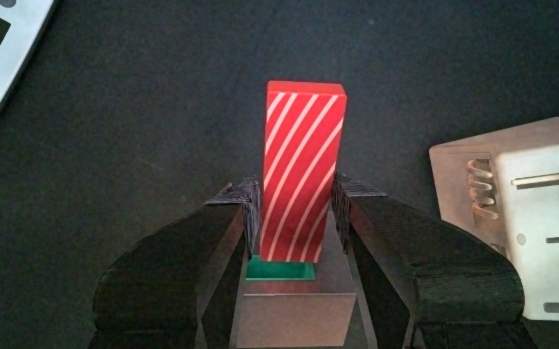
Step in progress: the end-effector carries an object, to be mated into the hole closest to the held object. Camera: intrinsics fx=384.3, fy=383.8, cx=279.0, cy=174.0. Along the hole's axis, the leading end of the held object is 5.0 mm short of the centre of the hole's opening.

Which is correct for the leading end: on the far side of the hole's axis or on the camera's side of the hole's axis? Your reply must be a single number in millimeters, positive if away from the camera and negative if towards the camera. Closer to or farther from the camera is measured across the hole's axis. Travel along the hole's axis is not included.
3.7
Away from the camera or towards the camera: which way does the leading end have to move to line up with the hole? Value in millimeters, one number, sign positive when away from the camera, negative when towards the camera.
-3.7
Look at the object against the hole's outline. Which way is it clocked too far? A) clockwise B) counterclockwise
A
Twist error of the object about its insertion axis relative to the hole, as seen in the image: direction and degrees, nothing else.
clockwise 2°
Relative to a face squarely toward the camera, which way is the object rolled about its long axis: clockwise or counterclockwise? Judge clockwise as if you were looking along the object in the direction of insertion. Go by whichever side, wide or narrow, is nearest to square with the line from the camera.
Counterclockwise
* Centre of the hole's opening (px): [277, 267]
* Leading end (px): [289, 253]
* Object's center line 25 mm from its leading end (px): [293, 208]
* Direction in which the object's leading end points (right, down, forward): [-0.06, 0.83, 0.56]
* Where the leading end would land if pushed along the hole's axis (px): [288, 261]
